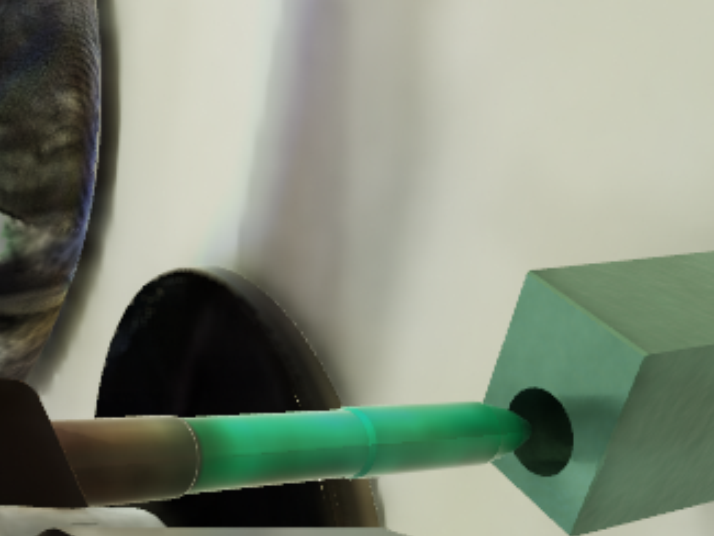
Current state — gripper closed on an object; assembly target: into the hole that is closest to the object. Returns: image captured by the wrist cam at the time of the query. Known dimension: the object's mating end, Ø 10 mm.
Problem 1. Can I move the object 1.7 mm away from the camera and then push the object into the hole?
Not yet. That move goes the wrong way. Swing the object's tail end 4 deg down in the image and 13 deg away from the camera, pivoting on its leading end. Shift the object 1.7 mm toward the camera. Then slide it straight in.
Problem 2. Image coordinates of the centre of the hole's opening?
(538, 431)
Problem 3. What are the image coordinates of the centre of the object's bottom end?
(524, 429)
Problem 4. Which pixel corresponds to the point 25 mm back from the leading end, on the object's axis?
(426, 437)
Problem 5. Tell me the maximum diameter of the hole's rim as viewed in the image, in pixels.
91 px
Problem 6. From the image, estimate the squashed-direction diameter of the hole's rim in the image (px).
64 px
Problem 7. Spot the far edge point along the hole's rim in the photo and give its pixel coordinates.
(508, 437)
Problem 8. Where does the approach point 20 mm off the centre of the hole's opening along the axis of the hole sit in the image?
(441, 450)
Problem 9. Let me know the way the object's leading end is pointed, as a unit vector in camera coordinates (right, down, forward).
[0.78, 0.03, 0.63]
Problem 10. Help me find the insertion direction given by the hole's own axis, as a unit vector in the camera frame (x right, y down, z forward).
[0.89, -0.09, 0.45]
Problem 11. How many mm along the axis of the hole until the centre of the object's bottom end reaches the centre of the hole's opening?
1.2 mm
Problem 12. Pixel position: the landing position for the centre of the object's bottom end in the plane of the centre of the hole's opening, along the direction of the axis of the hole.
(530, 428)
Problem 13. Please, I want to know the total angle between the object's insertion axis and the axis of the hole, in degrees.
14 deg
